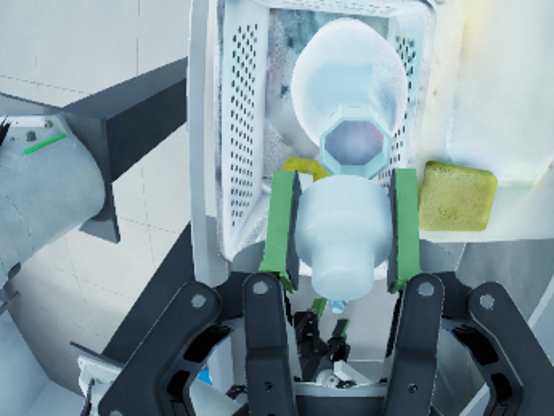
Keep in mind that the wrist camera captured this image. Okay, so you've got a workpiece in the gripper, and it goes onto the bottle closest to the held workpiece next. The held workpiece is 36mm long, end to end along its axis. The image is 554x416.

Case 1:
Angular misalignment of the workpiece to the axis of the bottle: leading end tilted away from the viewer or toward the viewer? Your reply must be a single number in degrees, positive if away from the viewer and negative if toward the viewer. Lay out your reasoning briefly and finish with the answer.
If it were straight, the workpiece would be seen about 32° from end-on
It's seen about 44° from end-on
Its tail end leans 44 - 32 = 12° away from the viewer, so its leading end points toward the viewer
Final answer: -12
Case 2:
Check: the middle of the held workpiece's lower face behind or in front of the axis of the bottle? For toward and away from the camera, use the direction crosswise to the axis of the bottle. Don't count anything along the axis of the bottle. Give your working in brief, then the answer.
Leading end at (344, 208), bottle at (355, 151)
Gap along the axis ≈ 10.1 mm
Pushed straight on, it lands at (343, 194)
Its miss has a component of 42.6 px away from the viewer
Scale that way ≈ 2.27 px/mm
Offset = 42.6 / 2.27 = 18.8 mm
Final answer: Behind
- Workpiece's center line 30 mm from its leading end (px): (343, 271)
